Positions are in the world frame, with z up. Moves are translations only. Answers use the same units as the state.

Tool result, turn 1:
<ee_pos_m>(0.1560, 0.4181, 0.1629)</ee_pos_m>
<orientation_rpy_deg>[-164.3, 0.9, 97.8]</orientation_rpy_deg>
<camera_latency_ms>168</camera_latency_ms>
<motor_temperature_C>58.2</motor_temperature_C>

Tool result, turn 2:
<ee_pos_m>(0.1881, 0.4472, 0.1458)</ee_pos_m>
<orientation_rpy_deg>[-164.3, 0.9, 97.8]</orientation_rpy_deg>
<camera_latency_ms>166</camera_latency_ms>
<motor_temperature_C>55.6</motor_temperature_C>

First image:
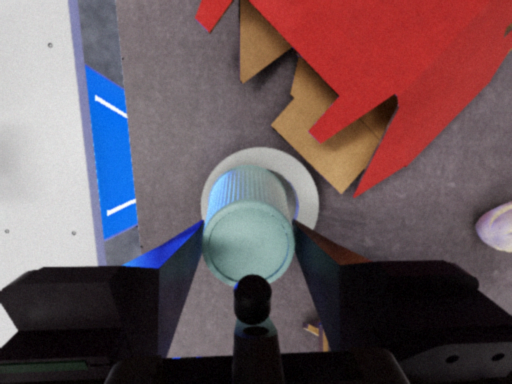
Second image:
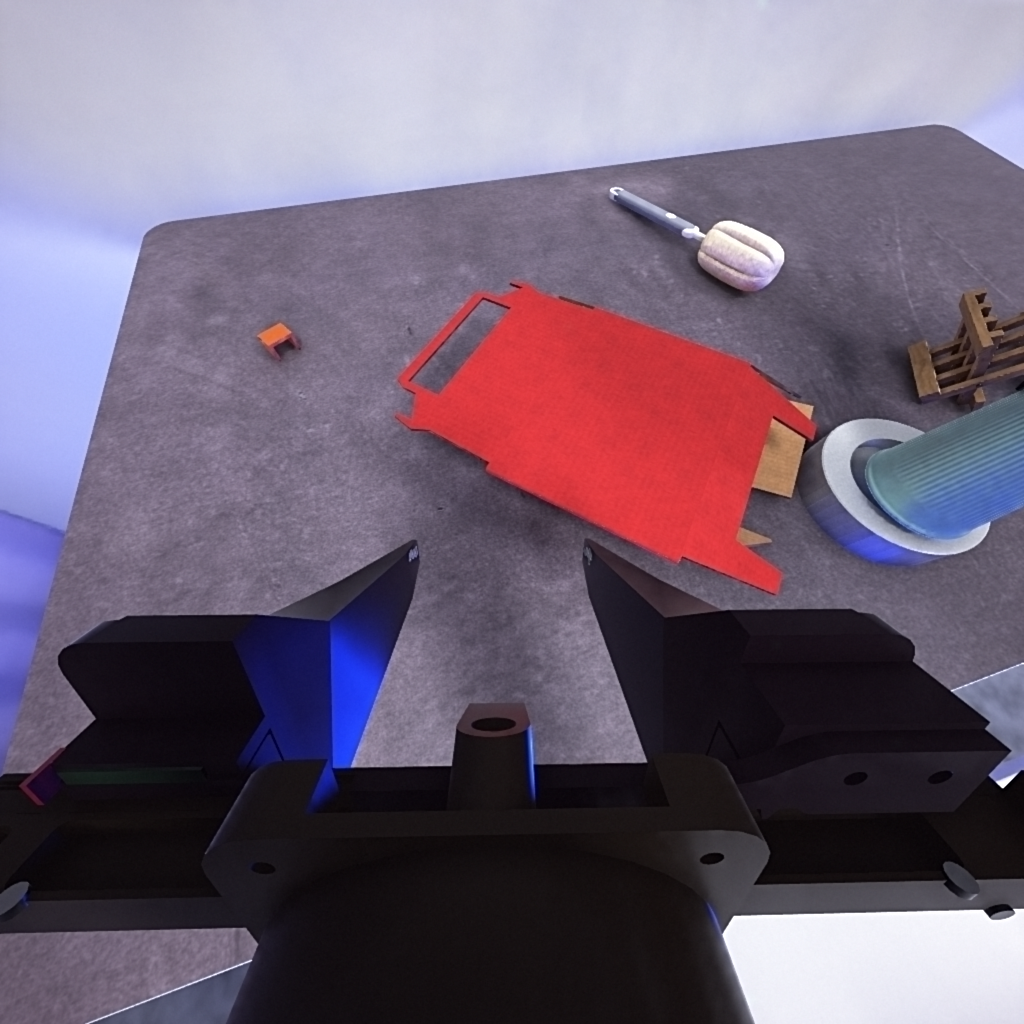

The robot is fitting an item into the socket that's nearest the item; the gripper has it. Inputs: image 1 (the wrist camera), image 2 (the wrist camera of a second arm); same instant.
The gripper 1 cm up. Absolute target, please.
(0.1881, 0.4472, 0.1558)
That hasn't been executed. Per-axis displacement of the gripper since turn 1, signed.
(0.0321, 0.0291, -0.0171)
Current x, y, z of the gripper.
(0.1881, 0.4472, 0.1458)
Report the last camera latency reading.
166 ms
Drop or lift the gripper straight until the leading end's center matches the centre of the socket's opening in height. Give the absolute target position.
(0.1881, 0.4472, 0.1406)
